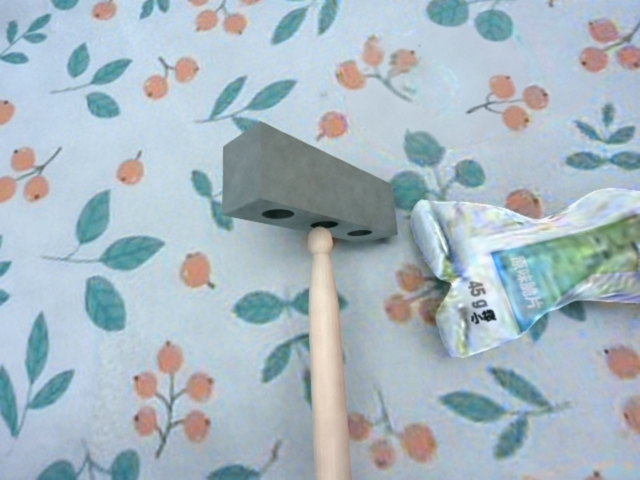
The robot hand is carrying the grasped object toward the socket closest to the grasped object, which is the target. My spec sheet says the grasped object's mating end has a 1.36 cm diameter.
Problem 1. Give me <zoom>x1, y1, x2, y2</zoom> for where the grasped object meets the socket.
<zoom>220, 190, 370, 340</zoom>
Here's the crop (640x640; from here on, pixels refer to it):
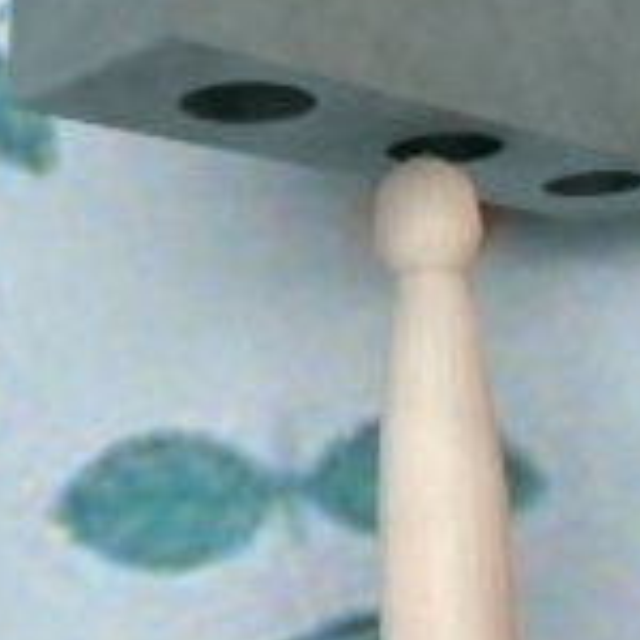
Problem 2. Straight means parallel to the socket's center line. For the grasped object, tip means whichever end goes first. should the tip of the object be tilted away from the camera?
no
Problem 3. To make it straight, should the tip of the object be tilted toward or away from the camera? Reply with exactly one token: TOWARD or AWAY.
TOWARD
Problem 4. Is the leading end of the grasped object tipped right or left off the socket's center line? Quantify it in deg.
0°
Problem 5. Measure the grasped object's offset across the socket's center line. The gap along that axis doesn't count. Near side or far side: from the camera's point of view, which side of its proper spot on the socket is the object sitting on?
Near side
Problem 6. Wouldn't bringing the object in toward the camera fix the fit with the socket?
No
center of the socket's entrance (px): (445, 149)
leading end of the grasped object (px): (423, 158)
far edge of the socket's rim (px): (445, 164)
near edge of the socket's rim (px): (445, 133)
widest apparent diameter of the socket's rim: 120 px
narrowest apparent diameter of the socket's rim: 31 px
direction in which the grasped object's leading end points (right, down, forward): [-0.05, -0.95, 0.30]
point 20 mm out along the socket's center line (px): (454, 297)
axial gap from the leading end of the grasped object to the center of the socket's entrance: 3 mm
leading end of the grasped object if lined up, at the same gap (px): (446, 169)
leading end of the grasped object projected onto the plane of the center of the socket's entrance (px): (421, 138)
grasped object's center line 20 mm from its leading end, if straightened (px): (431, 313)
